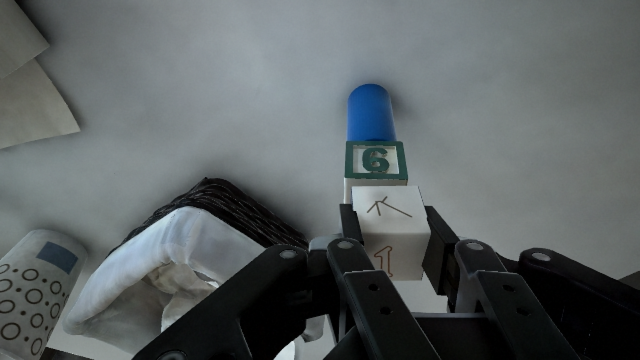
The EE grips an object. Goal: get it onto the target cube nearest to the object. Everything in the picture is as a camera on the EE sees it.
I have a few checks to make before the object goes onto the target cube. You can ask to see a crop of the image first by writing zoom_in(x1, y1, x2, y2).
zoom_in(310, 160, 460, 310)
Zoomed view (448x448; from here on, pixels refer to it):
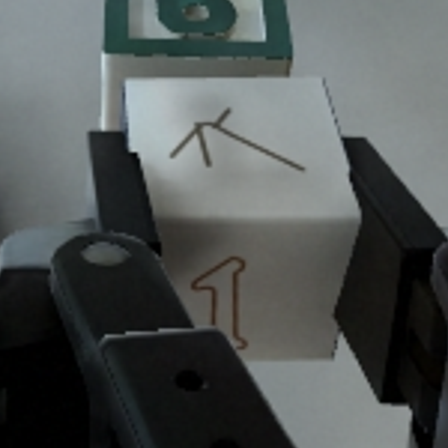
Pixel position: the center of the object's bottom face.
[213, 148]
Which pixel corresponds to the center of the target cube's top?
[191, 125]
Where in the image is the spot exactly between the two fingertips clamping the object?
[218, 196]
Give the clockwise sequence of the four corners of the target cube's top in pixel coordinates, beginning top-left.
[101, 54], [295, 58], [272, 189], [99, 183]
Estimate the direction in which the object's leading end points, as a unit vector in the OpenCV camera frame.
[0.00, -0.61, 0.80]
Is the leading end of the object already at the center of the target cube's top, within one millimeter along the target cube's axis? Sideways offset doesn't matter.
no
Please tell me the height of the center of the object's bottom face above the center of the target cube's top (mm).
5.6 mm
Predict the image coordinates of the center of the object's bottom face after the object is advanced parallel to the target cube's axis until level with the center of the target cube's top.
[211, 123]
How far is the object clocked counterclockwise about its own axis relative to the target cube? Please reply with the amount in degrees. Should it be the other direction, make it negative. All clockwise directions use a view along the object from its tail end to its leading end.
-1
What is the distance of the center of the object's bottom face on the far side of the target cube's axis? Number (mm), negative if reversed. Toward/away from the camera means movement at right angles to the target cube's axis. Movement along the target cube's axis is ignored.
-0.2
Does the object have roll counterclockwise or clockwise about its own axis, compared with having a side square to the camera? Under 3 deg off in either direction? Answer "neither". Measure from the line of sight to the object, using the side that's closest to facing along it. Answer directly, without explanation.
clockwise
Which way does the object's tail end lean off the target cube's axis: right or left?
right
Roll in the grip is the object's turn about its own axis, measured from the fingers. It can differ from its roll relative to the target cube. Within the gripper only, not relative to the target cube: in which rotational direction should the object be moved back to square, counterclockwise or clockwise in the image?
Clockwise
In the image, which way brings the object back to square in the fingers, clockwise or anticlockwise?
clockwise
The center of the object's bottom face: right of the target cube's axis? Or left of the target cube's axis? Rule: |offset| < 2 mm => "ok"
right
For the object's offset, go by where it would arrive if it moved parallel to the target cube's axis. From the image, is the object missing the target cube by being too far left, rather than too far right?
No
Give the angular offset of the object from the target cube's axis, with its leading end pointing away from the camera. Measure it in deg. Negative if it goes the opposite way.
+5
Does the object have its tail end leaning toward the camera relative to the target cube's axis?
yes
